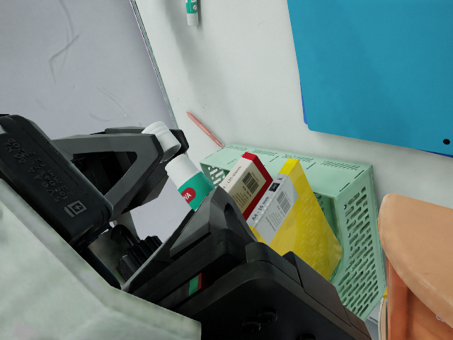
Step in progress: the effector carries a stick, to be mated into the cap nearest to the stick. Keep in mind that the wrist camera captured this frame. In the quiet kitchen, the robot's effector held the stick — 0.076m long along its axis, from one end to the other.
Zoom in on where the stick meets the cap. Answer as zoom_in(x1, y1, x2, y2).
zoom_in(120, 110, 220, 210)
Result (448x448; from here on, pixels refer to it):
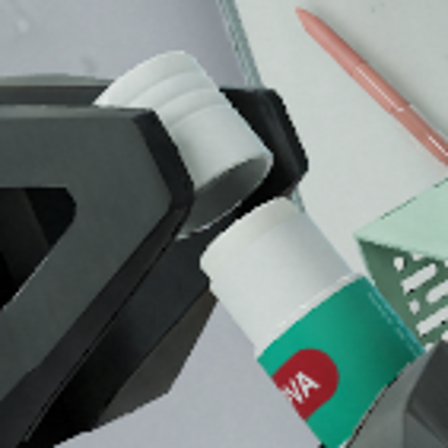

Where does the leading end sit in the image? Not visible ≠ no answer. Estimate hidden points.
[242, 229]

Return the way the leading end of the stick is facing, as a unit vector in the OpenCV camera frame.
[-0.62, -0.78, 0.07]

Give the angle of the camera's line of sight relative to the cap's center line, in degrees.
73°

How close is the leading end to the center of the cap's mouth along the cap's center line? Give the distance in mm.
7.3 mm

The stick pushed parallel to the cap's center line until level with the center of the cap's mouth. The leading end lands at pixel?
[211, 190]

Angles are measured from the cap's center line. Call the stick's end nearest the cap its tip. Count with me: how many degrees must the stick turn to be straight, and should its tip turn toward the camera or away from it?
4 degrees, away from the camera.

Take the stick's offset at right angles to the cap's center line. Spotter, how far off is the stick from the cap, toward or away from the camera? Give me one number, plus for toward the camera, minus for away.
+4.8 mm

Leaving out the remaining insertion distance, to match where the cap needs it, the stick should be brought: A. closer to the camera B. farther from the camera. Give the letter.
B
